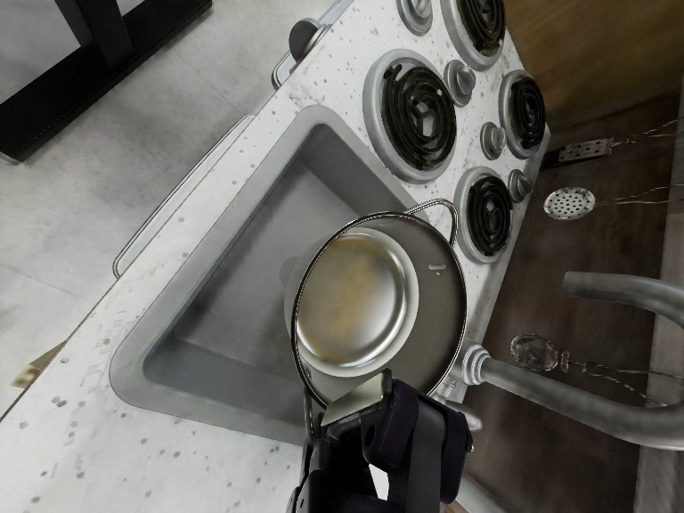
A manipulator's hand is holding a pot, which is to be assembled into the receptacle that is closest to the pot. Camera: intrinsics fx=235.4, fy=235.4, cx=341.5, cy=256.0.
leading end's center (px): [351, 298]
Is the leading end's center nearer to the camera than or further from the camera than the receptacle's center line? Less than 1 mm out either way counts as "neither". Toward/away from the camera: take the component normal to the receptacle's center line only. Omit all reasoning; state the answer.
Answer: further
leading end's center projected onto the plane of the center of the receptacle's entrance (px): [344, 295]
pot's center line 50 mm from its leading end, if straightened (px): [392, 310]
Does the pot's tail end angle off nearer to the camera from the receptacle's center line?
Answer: yes
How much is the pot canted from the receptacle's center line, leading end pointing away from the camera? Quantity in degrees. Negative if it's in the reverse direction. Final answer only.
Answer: +6.9
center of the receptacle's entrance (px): [325, 279]
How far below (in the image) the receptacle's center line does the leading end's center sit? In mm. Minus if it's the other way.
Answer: +10.3
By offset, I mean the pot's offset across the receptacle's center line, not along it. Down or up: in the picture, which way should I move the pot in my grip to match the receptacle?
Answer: up
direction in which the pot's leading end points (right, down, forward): [-0.40, -0.02, 0.91]
